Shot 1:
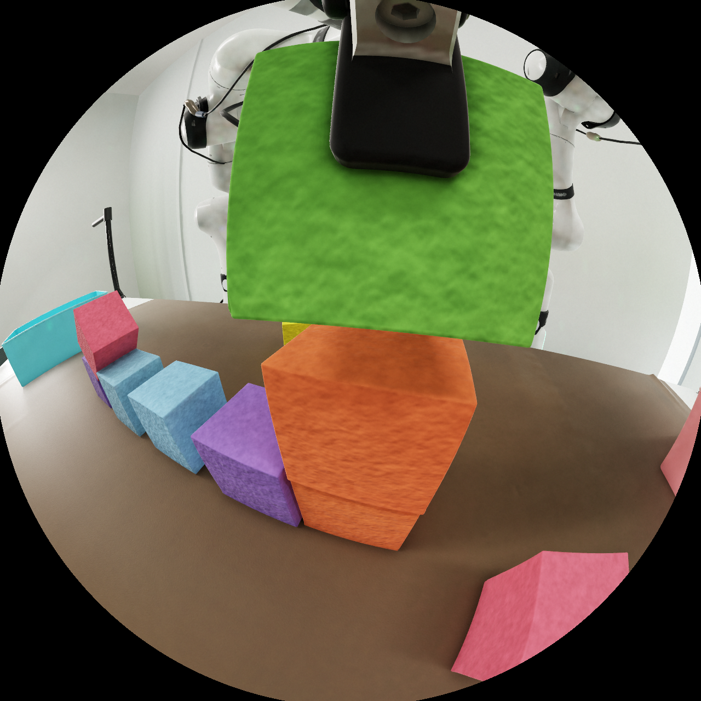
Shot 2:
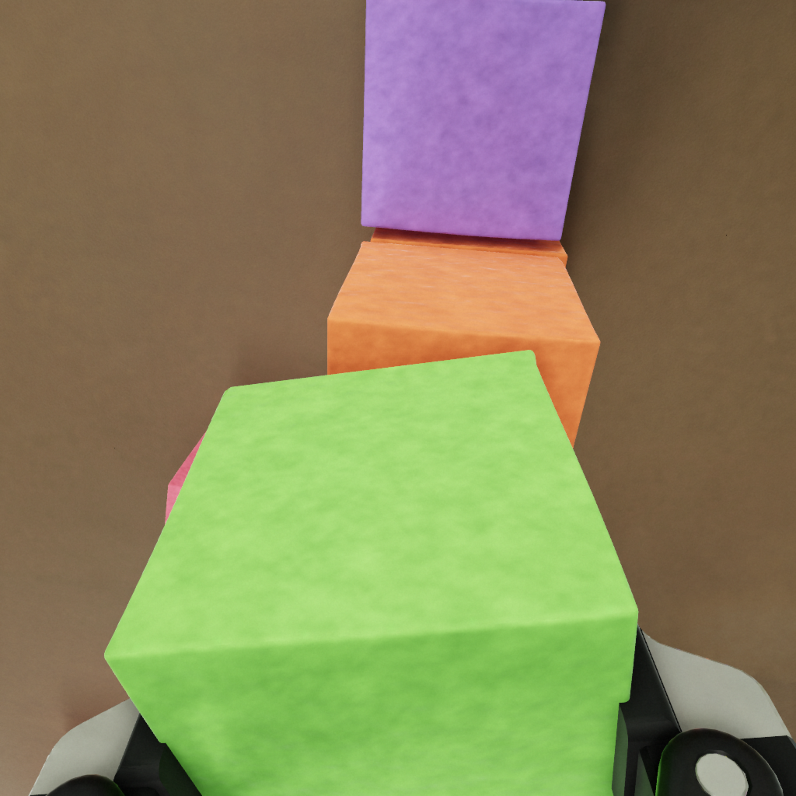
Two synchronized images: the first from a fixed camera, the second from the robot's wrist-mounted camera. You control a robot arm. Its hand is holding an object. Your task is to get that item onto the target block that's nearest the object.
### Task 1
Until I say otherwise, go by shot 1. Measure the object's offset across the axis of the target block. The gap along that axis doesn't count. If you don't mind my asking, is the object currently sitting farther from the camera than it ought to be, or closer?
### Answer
closer
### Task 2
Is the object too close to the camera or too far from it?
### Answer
Too close
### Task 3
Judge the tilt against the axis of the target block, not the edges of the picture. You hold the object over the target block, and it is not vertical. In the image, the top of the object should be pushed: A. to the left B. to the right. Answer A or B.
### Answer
A
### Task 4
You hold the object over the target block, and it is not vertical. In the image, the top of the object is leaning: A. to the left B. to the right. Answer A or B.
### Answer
B
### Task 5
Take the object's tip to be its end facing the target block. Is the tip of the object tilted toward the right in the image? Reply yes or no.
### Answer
no
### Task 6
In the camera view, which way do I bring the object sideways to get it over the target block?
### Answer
To the right
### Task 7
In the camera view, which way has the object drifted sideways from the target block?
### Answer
To the left
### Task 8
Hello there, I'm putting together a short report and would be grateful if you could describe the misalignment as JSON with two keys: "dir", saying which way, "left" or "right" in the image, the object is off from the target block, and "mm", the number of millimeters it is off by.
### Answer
{"dir": "left", "mm": 0.9}
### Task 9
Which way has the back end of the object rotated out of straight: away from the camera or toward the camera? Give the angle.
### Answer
Away from the camera, 3.7°
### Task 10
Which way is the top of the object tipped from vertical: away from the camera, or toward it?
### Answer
away
